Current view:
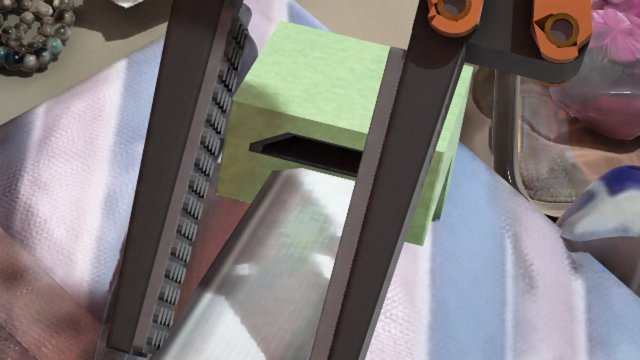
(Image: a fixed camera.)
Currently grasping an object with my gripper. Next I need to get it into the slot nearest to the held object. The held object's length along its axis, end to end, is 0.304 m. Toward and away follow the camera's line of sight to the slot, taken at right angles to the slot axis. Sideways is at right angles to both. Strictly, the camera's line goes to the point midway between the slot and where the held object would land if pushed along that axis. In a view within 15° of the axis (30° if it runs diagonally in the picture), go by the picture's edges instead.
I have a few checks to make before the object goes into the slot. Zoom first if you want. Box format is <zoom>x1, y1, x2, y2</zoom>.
<zoom>180, 20, 520, 360</zoom>
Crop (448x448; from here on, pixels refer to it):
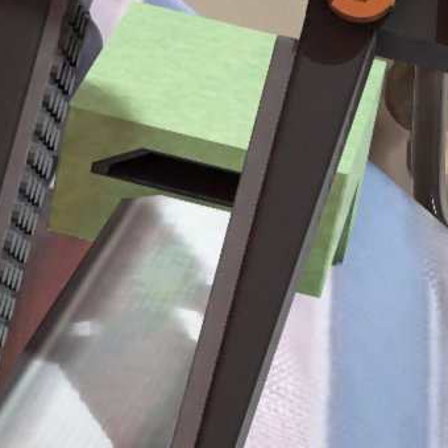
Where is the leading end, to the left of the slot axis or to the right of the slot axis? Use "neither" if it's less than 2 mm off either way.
right
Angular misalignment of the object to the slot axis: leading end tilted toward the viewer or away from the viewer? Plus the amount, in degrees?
6° away
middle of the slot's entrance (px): (200, 181)
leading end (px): (208, 215)
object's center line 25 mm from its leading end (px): (185, 258)
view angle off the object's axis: 19°
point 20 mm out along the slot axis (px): (180, 224)
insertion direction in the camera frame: [0.18, -0.38, 0.91]
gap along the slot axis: 13.7 mm
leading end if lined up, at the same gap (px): (186, 210)
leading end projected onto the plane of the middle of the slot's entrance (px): (221, 186)
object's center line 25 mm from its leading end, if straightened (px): (182, 273)
